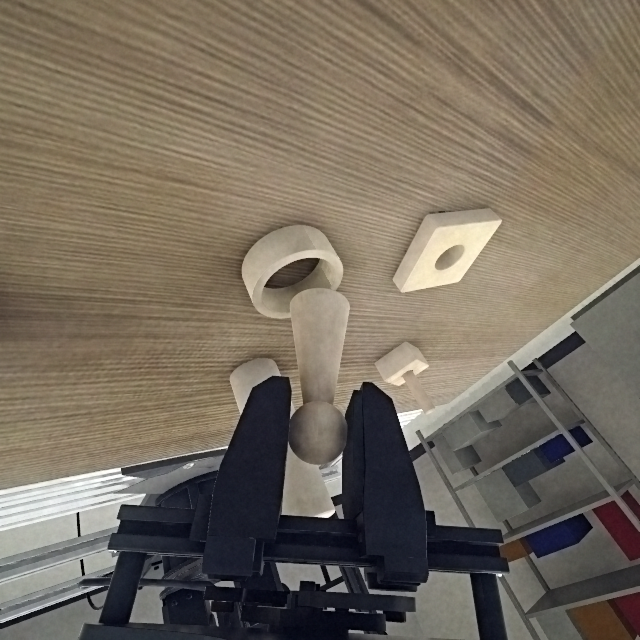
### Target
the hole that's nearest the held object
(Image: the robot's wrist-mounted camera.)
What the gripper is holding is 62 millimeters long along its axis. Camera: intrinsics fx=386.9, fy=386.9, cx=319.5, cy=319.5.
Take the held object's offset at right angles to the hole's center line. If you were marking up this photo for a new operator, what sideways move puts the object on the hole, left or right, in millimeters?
Left, 3.7 mm
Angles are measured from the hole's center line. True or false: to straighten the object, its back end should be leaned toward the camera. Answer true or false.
false
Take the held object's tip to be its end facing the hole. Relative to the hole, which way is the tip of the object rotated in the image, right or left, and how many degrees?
Right, 22 degrees
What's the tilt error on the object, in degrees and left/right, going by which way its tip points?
22° right
